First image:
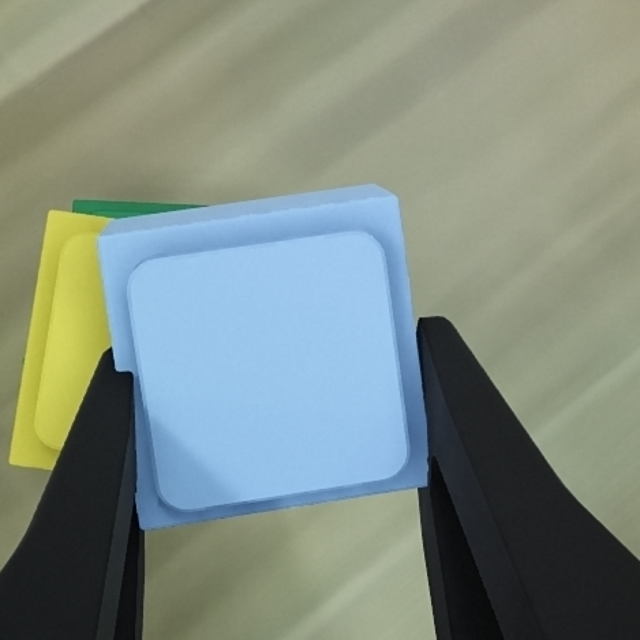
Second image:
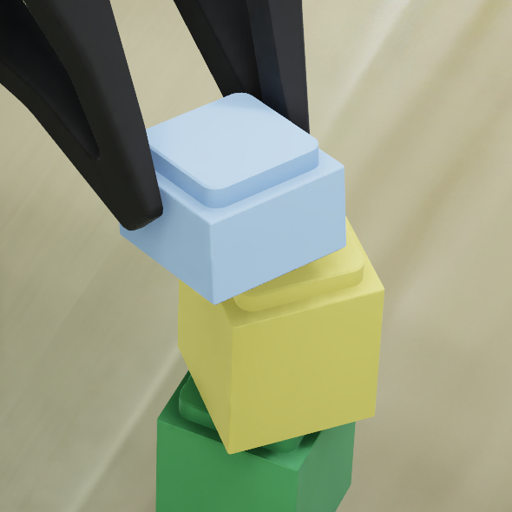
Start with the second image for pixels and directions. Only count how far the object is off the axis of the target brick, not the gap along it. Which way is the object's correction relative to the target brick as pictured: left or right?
Right
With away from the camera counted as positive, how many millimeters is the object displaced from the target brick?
-7.6 mm
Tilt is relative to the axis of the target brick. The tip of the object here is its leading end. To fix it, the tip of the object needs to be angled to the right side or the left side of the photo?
It needs to be angled to the left side.
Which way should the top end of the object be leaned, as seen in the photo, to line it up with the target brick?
Right
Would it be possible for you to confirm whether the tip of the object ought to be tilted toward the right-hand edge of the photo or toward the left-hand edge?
It ought to be tilted toward the left-hand edge.
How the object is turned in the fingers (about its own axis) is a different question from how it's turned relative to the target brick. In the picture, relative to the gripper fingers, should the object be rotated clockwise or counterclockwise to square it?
It should be rotated clockwise.
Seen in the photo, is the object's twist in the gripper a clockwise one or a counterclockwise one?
It's a counterclockwise twist.
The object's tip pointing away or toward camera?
toward
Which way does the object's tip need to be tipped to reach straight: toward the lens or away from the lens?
Away from the lens, by 12°.
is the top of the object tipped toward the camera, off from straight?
no
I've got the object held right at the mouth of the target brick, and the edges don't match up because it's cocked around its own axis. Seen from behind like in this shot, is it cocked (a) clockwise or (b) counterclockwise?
b
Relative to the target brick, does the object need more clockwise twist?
Yes.
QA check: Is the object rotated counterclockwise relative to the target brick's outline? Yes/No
Yes
